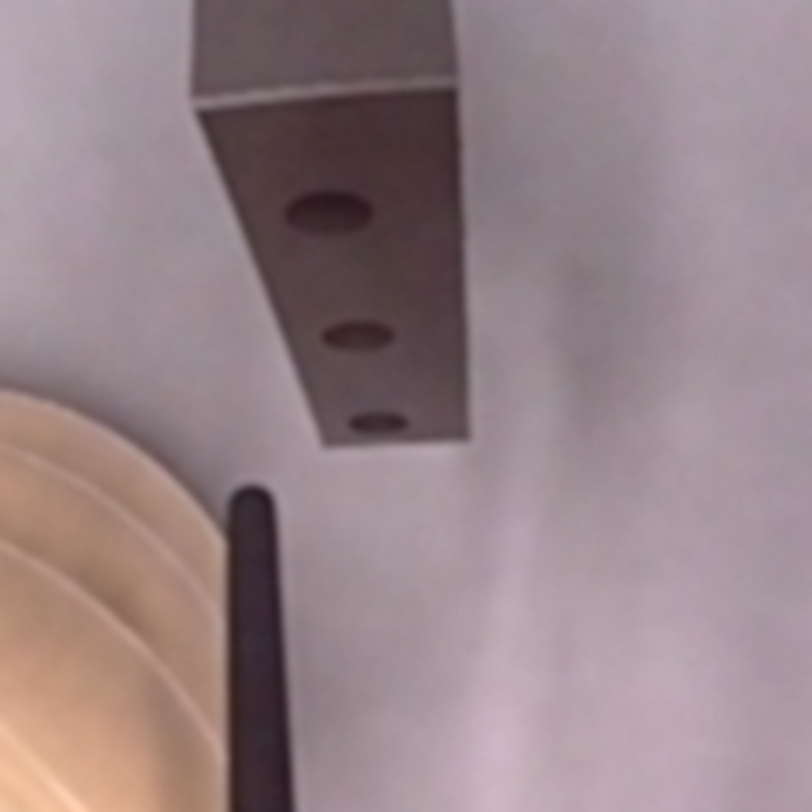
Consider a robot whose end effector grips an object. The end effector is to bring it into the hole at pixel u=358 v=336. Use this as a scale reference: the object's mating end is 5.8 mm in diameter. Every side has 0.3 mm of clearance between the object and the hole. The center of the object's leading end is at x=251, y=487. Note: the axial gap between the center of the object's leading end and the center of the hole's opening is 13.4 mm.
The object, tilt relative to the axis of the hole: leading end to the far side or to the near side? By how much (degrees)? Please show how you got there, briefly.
If it were straight, the object would be seen about 71° from end-on
It's seen about 63° from end-on
Its tail end leans 71 - 63 = 8° to the near side, so its leading end points to the far side
So: 8° to the far side
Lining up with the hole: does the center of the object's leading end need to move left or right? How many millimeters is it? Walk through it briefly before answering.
Leading end at x=251, y=487, hole at x=358, y=336
Gap along the axis ≈ 13.4 mm
Pushed straight in, it lands at x=249, y=348
Its miss has a component of 109.0 px left
Scale that way ≈ 11.42 px/mm
Offset = 109.0 / 11.42 = 9.5 mm
So: 9.5 mm right
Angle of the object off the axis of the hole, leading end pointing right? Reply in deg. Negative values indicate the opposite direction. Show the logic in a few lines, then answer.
Leading end at x=251, y=487
20 mm back along its center line: x=258, y=706
If it were straight, that would be at x=254, y=714
The difference has a component of 5.1 px right
At about 12.14 px/mm, that's 5.1 / 12.14 = 0.4 mm
Its tail end leans asin(0.4 / 20) = 1° that way, so its leading end points left
So: -1
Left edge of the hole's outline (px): x=321, y=337
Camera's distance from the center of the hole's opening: 11.0 cm
